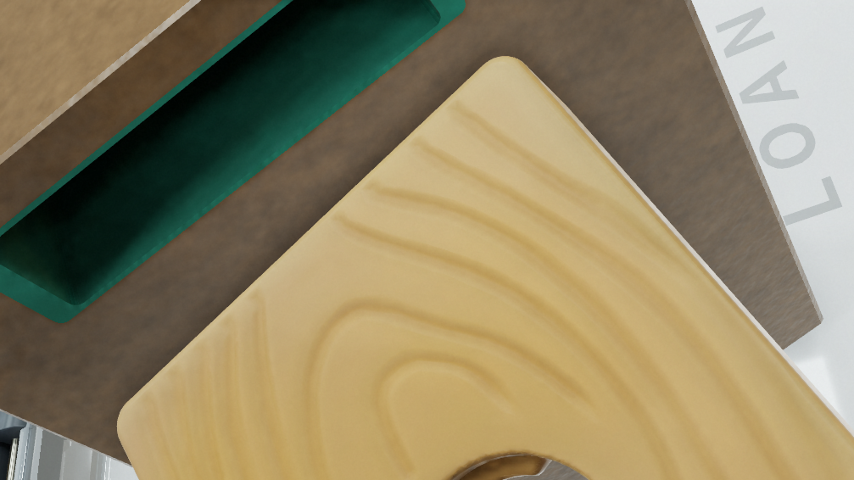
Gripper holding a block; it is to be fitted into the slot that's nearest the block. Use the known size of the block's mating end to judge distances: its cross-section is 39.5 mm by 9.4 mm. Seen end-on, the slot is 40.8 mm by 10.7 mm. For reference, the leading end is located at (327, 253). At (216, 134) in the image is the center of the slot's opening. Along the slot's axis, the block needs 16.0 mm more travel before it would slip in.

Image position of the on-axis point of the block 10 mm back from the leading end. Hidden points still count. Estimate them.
(397, 359)

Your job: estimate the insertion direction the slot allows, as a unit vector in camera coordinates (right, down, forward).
[-0.39, -0.65, 0.64]

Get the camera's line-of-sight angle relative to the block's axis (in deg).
61

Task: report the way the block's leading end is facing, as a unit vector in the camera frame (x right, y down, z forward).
[-0.53, -0.72, 0.44]

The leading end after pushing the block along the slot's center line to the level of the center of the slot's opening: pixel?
(265, 127)

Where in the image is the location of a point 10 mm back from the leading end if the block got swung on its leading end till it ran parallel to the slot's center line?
(376, 353)

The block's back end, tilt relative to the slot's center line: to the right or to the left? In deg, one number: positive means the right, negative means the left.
+7

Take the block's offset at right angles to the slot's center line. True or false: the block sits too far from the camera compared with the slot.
True

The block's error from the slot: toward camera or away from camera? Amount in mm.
Away from camera, 1.4 mm.

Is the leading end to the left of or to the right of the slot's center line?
right

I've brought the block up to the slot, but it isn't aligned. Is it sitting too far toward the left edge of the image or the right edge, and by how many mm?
The right edge, 3.9 mm

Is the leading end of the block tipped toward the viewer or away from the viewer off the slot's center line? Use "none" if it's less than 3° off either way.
toward

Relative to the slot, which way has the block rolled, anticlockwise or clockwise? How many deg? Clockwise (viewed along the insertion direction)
7° anticlockwise

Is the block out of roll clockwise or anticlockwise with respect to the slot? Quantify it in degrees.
7° anticlockwise
